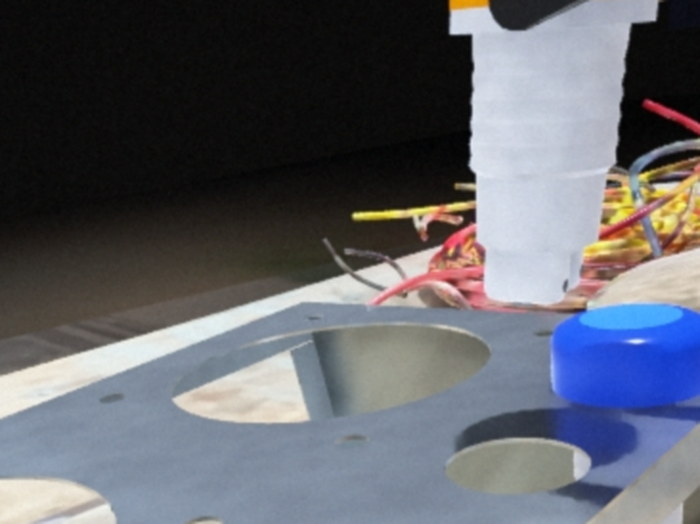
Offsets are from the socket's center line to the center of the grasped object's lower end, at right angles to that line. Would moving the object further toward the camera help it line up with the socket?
Yes

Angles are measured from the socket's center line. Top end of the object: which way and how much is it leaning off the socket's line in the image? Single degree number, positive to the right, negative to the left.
6°

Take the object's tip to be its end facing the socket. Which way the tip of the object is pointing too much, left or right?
It points too much to the left.

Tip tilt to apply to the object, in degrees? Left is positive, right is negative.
-6°

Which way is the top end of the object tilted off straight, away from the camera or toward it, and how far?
Toward the camera, 2 degrees

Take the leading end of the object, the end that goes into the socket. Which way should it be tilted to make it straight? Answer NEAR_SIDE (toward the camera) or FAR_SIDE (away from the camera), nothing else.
NEAR_SIDE

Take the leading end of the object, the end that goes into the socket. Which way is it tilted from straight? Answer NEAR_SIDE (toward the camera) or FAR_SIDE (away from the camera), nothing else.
FAR_SIDE

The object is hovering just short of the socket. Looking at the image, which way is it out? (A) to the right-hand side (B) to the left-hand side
A

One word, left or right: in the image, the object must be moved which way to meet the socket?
left

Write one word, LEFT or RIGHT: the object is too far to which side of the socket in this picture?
RIGHT
